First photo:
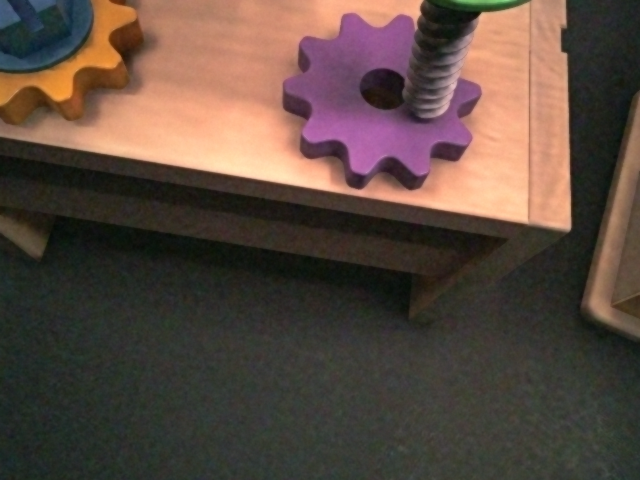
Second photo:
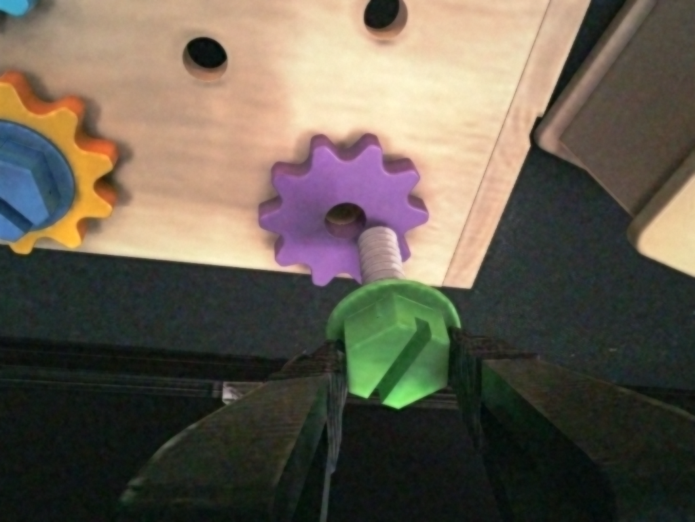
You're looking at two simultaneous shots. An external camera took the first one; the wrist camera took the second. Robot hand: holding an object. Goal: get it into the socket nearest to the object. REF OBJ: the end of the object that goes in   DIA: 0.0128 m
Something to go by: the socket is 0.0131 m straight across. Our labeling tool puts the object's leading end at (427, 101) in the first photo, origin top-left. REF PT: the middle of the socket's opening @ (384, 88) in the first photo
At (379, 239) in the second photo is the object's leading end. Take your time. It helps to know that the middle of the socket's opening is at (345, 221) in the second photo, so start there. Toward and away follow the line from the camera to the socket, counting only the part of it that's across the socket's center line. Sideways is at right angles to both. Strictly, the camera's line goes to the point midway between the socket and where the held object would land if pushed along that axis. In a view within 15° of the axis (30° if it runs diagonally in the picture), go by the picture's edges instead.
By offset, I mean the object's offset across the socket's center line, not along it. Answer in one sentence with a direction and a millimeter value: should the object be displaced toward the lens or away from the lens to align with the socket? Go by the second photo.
It should be displaced 8.3 mm toward the lens.
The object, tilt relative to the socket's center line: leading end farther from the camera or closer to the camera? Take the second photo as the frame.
farther
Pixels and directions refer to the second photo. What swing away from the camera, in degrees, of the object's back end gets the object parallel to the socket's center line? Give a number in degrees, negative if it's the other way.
+3.7
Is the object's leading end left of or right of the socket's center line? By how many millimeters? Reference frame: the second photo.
8.9 mm right
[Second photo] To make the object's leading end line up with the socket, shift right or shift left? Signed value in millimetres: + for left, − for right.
+8.9
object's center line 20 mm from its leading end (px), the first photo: (443, 47)
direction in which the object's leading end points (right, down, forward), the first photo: [0.00, 0.39, 0.92]
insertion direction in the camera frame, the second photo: [-0.12, -0.58, 0.80]
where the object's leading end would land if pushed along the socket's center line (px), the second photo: (377, 234)
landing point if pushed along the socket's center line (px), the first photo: (425, 107)
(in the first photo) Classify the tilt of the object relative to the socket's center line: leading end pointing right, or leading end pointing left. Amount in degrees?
5.3° right
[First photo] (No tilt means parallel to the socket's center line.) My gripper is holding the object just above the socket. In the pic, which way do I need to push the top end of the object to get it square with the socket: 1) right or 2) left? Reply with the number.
1
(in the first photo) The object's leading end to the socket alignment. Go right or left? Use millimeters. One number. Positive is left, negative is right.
+12.1
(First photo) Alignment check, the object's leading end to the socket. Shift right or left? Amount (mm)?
12.1 mm left
